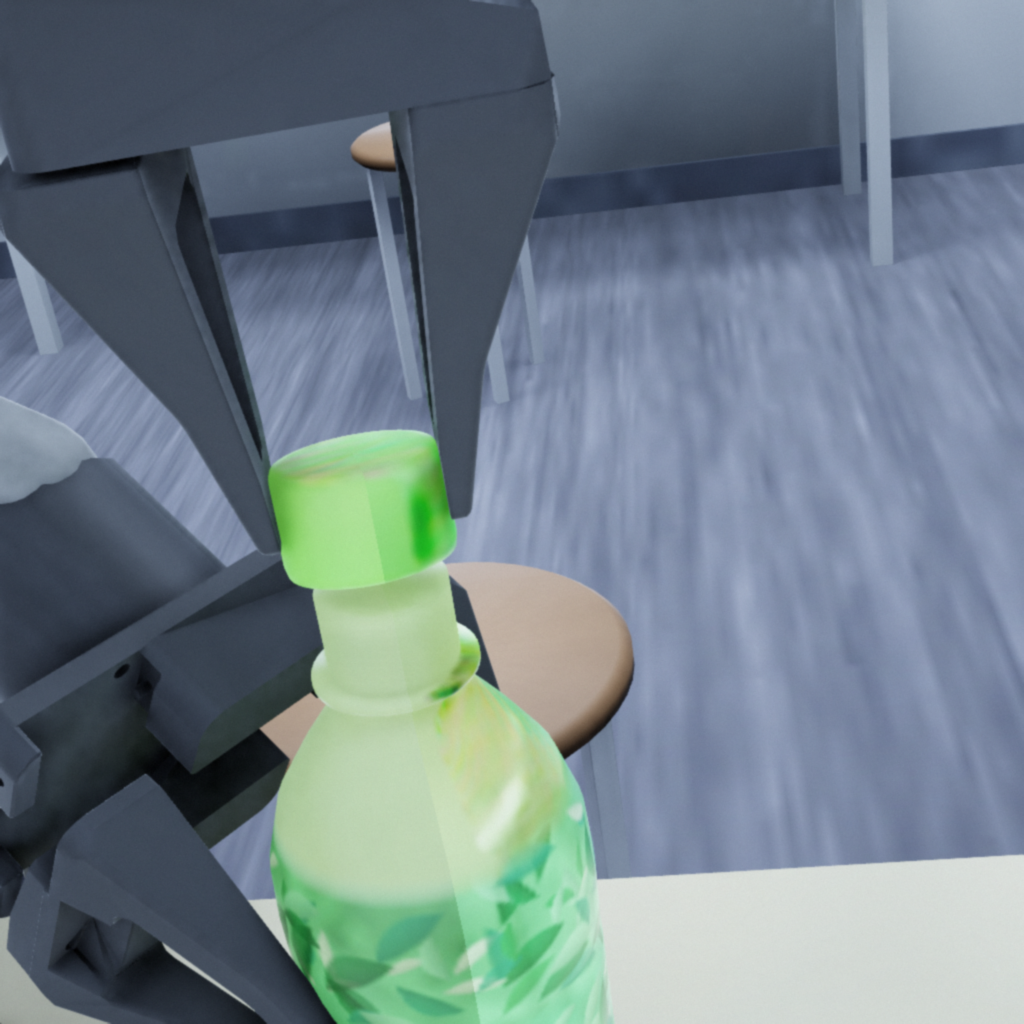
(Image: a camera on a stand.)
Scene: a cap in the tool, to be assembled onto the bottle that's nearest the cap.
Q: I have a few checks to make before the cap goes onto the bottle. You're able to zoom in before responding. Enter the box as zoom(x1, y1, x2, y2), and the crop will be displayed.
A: zoom(210, 350, 550, 690)
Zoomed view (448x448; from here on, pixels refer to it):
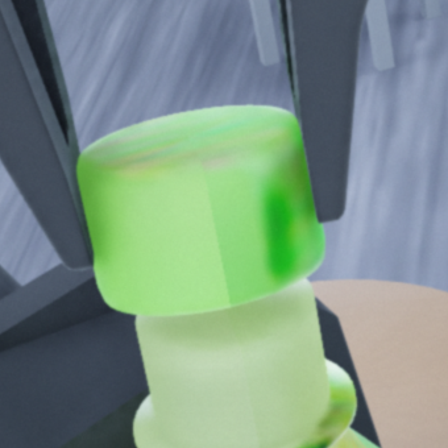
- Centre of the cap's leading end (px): (214, 272)
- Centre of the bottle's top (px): (224, 306)
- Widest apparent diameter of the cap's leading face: 230 px
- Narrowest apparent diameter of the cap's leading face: 72 px
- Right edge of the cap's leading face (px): (326, 249)
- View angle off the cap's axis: 72°
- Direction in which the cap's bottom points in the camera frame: [0.16, 0.94, 0.30]
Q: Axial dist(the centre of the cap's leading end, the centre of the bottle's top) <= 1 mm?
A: No
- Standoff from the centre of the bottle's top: 7.3 mm
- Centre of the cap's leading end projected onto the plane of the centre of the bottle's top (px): (223, 320)
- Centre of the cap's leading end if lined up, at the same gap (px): (214, 259)
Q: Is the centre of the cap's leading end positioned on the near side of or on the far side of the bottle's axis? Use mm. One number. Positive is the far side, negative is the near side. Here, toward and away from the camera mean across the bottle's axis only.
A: -3.7
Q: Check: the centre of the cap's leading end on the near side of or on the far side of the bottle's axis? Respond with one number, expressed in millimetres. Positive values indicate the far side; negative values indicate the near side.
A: -3.7
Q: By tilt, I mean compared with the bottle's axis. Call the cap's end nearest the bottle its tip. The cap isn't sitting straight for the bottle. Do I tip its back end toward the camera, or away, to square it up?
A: Toward
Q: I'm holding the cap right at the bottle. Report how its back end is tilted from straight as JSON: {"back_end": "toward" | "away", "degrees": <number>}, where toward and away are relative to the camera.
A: {"back_end": "away", "degrees": 10}
